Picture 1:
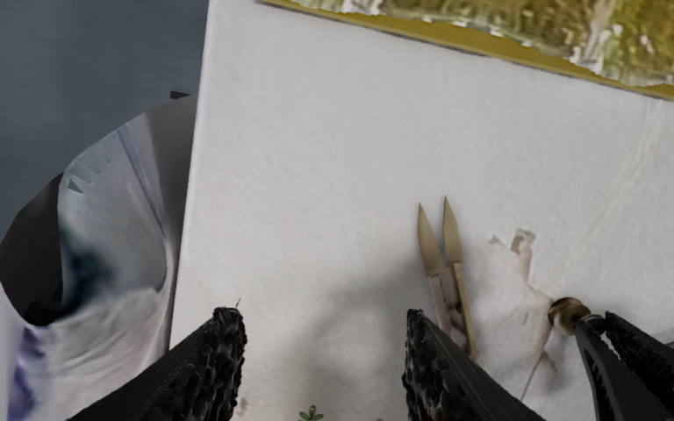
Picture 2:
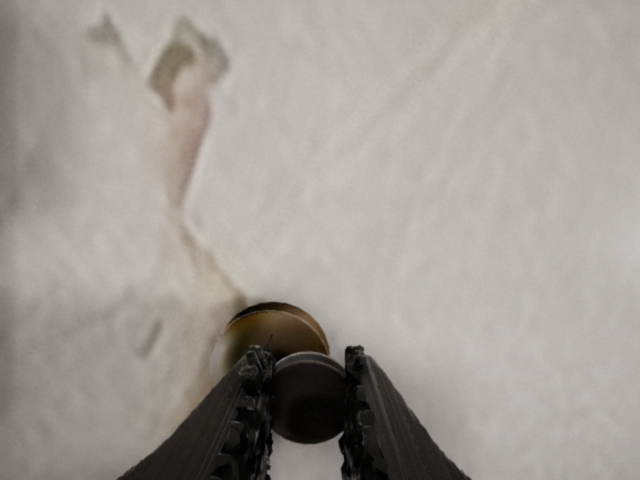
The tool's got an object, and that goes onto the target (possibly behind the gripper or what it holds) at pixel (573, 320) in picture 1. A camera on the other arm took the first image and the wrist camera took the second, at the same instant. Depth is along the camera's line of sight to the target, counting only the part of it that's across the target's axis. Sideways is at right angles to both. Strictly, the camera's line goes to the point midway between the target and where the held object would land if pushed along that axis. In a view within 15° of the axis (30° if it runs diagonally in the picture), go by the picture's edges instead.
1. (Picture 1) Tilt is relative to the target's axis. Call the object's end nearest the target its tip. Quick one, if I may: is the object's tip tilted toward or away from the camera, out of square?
Toward
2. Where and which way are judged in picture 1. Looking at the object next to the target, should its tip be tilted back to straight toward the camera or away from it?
Its tip should be tilted back away from the camera.
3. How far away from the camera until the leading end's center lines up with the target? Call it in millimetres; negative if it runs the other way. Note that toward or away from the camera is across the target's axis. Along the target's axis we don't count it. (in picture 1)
-5.7
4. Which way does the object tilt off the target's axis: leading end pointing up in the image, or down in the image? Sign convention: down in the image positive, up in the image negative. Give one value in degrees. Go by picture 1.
-5
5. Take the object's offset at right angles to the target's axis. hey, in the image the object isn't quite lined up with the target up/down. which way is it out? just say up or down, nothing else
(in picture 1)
up
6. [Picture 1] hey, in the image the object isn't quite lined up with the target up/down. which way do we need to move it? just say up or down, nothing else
down
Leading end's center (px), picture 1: (590, 323)
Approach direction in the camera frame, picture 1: [0.00, -0.30, 0.95]
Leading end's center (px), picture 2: (308, 391)
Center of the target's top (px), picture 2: (270, 370)
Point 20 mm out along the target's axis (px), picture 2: (258, 414)
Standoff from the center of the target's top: 4.5 mm
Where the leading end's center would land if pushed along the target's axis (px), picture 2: (308, 383)
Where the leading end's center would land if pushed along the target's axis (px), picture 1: (585, 319)
